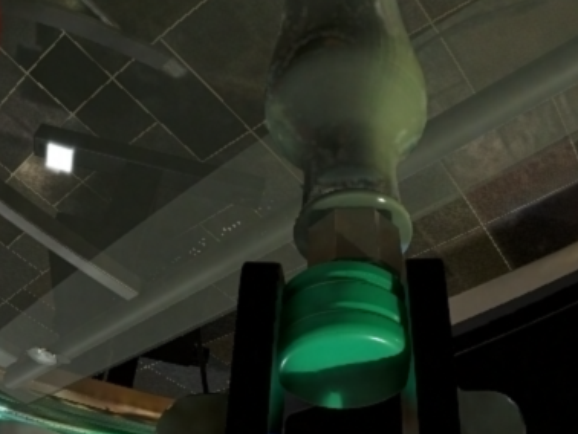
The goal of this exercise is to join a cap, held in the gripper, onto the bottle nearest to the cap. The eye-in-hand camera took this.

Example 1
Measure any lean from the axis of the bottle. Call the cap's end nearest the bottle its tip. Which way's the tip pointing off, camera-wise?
Away from the camera.

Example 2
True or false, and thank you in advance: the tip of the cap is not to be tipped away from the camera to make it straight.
True

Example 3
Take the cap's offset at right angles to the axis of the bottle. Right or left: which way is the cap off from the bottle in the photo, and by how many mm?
Left, 2 mm
